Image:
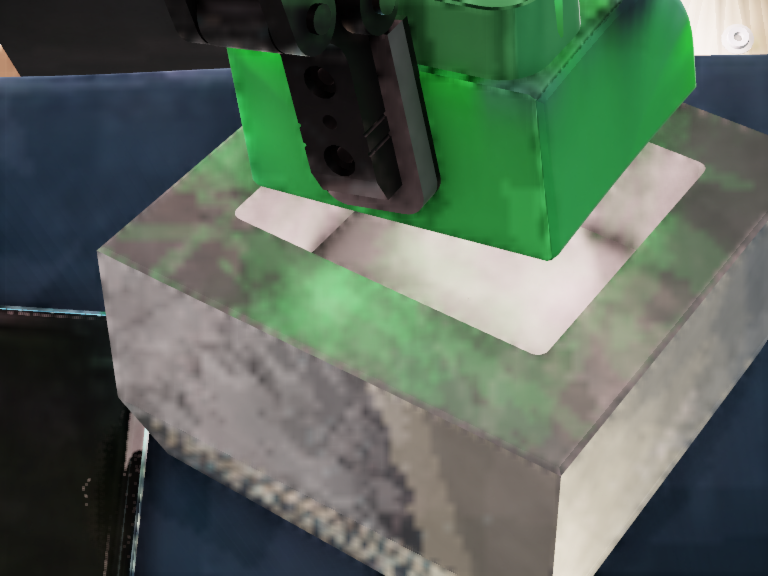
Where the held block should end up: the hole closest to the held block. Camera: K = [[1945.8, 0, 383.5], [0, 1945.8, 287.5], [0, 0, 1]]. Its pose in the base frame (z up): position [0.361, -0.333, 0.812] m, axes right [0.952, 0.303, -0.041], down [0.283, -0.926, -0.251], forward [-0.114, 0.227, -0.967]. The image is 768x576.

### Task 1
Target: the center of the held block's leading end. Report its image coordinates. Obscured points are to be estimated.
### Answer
[475, 136]

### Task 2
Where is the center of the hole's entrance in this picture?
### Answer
[471, 189]

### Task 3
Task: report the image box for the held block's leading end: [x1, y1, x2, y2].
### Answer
[248, 29, 699, 265]

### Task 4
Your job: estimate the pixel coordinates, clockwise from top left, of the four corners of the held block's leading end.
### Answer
[248, 184], [409, 29], [699, 88], [555, 265]

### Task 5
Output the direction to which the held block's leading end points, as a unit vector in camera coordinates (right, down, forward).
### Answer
[0.12, 0.78, 0.61]

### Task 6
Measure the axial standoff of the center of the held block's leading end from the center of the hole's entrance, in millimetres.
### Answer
7.2 mm

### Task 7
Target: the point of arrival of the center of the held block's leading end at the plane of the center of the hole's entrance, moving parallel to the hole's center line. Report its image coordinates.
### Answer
[474, 164]

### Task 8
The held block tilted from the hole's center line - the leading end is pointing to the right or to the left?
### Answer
right

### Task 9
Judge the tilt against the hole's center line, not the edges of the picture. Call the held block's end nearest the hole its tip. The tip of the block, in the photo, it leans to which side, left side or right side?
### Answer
right

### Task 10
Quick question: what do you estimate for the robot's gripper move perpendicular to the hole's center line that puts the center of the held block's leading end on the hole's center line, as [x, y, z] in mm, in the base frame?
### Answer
[1.3, -6.4, 4.1]

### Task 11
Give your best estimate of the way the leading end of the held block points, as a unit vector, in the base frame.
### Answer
[0.27, -0.55, -0.79]

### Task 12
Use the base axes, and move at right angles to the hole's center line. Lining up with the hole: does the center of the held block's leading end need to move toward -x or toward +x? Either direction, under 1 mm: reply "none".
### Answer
+x

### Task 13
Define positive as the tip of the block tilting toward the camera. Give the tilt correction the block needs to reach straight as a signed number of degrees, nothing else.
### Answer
-5

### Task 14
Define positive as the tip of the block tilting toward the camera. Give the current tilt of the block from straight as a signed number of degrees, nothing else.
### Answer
5

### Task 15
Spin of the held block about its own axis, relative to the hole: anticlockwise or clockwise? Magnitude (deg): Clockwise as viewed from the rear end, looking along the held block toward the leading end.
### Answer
anticlockwise, 3 deg

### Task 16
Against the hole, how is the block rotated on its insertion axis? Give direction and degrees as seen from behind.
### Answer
Anticlockwise 3°

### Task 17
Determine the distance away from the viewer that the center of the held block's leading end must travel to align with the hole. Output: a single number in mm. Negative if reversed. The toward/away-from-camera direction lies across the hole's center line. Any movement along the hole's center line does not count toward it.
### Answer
-7.7

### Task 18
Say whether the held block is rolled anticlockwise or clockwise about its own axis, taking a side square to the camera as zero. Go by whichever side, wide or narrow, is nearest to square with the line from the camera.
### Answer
clockwise

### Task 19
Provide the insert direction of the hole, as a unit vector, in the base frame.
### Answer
[0.14, -0.52, -0.85]
